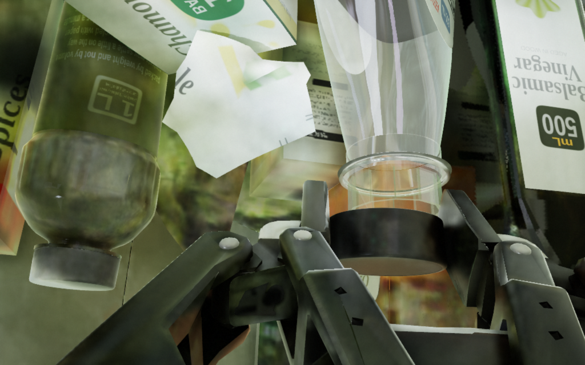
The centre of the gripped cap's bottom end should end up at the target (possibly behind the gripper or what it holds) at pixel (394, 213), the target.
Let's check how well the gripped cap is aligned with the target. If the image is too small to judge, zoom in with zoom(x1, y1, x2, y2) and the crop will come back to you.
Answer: zoom(310, 100, 510, 300)
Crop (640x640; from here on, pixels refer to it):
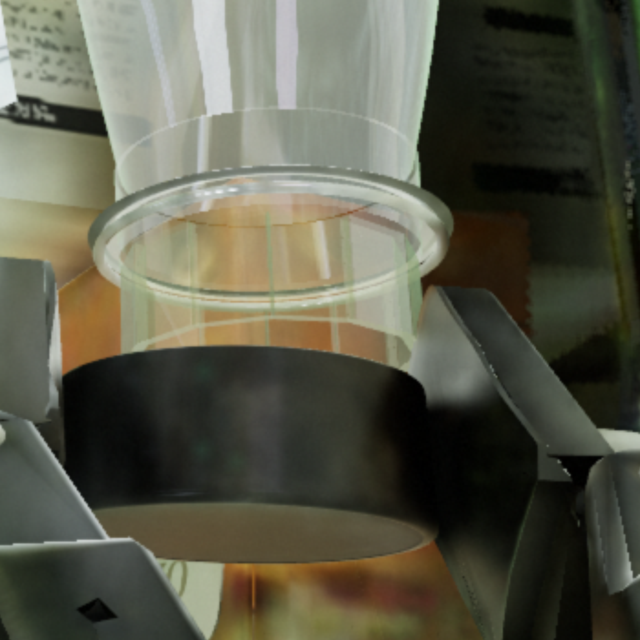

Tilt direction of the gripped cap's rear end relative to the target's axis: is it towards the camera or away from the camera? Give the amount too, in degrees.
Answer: away, 2°

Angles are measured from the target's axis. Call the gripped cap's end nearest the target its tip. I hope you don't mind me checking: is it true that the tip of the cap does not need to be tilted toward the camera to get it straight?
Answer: Yes

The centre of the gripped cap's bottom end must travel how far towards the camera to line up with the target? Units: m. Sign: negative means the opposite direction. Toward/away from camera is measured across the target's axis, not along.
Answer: -0.0108

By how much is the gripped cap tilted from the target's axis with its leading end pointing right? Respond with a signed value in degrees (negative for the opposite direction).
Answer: 1
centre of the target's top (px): (271, 362)
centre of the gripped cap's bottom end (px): (234, 391)
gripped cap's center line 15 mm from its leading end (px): (237, 535)
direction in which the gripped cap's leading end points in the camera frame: [0.04, -0.95, 0.31]
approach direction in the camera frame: [0.04, -0.94, 0.34]
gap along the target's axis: 0.0063 m
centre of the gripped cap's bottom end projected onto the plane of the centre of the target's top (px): (232, 334)
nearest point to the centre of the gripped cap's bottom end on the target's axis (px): (273, 417)
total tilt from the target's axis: 2°
